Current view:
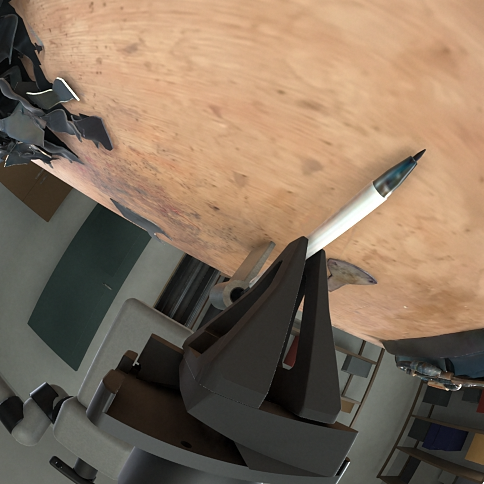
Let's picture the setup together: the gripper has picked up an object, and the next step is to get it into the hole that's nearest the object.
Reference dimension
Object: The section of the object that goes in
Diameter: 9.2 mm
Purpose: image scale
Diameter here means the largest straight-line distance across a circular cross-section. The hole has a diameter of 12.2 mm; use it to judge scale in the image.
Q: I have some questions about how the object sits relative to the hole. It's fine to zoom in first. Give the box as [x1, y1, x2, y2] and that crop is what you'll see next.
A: [200, 260, 300, 360]
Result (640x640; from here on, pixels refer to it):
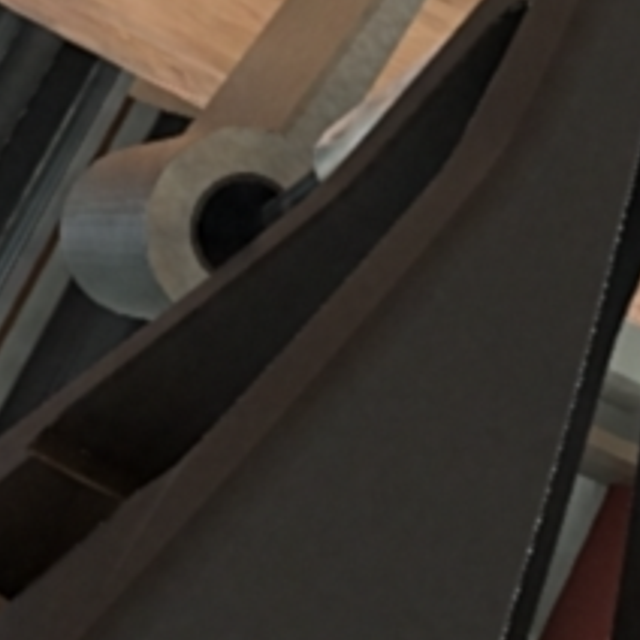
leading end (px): [274, 220]
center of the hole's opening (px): [246, 230]
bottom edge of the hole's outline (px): [247, 281]
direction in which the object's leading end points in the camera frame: [-0.42, 0.48, 0.77]
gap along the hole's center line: 2.3 mm
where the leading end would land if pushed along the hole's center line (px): [267, 220]
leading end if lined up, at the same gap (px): [252, 230]

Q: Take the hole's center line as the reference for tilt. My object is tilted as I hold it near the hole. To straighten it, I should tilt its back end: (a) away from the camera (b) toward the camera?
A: b

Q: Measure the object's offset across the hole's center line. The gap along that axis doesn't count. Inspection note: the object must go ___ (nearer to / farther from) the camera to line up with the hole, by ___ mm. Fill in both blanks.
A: Nearer to, 2.7 mm

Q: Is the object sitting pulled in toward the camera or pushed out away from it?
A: Pushed out away from the camera, 2.7 mm.
